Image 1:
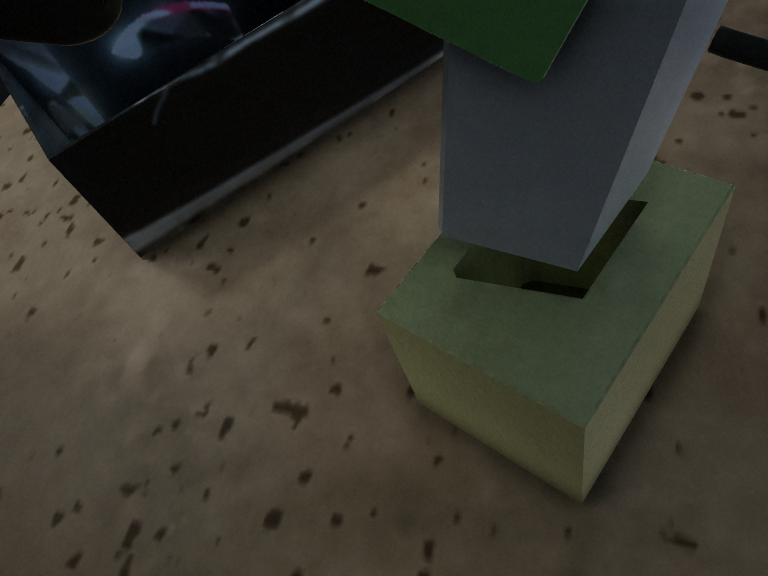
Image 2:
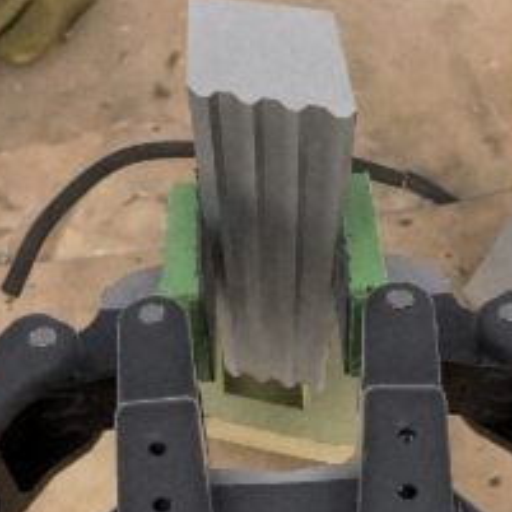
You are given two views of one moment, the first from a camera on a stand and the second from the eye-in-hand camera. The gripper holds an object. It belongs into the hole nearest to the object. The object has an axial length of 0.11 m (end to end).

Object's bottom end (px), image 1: (542, 202)
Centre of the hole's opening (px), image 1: (548, 238)
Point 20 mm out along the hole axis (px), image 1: (544, 176)
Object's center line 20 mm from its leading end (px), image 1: (560, 131)
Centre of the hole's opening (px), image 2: (259, 355)
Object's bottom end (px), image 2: (270, 340)
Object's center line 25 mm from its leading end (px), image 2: (269, 298)
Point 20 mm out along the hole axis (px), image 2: (257, 339)
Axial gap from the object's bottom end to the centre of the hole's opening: 17 mm
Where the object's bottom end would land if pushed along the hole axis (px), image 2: (270, 354)
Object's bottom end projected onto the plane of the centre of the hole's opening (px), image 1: (545, 251)

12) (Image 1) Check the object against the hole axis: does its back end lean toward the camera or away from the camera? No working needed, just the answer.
Toward

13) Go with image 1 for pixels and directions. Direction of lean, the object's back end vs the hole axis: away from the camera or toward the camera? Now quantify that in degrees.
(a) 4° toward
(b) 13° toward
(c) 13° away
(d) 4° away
a

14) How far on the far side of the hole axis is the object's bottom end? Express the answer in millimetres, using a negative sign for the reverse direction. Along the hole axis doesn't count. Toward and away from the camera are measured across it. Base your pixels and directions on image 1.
-4

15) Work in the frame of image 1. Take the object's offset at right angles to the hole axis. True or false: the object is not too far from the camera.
True

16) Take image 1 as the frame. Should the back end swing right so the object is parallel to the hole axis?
No

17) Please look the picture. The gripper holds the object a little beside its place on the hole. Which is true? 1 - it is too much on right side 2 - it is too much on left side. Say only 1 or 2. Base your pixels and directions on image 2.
1

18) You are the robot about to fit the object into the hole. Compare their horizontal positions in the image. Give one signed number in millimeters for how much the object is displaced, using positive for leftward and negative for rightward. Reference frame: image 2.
-4 mm
